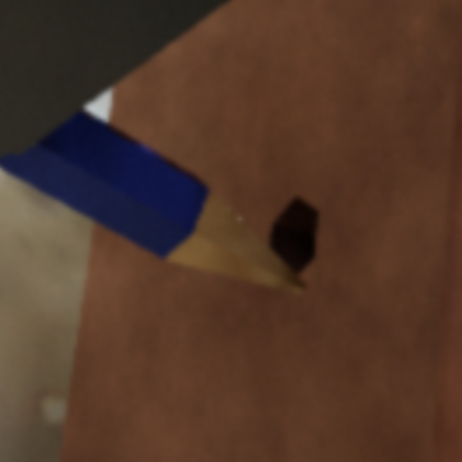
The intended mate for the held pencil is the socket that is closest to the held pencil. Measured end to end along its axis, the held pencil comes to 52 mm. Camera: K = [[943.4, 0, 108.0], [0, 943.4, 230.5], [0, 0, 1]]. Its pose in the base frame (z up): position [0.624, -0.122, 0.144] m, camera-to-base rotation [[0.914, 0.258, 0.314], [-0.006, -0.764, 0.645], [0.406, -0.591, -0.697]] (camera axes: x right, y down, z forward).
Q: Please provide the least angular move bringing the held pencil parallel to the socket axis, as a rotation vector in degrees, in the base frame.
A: [1, -10, 12]
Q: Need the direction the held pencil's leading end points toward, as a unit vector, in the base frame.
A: [0.98, -0.14, -0.17]
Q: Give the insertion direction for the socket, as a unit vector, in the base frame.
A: [1.00, 0.07, 0.00]
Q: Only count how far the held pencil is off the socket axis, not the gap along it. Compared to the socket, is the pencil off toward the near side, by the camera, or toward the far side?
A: Toward the near side, 7.3 mm.
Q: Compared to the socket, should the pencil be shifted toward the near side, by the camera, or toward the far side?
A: Toward the far side, 7.3 mm.
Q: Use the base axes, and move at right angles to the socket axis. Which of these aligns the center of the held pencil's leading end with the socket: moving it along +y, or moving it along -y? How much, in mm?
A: +y, 7.9 mm
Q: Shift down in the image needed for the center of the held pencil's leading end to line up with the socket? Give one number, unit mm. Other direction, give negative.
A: -4.1
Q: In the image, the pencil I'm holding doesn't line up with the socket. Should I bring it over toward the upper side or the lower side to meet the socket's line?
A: upper
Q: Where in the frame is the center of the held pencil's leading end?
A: (302, 287)
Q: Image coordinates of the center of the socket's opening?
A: (292, 240)
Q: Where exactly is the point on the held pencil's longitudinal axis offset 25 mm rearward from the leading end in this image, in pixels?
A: (65, 150)
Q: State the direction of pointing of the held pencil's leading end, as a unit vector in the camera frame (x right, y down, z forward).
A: [0.83, 0.46, 0.33]
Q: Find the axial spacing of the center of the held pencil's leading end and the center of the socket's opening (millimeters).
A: 2.4 mm
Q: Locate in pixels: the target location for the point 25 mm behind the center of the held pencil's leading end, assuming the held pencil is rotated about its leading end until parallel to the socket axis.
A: (38, 229)
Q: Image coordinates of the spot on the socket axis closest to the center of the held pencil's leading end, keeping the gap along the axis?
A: (271, 235)
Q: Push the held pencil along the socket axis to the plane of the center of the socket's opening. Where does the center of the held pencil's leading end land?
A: (324, 292)
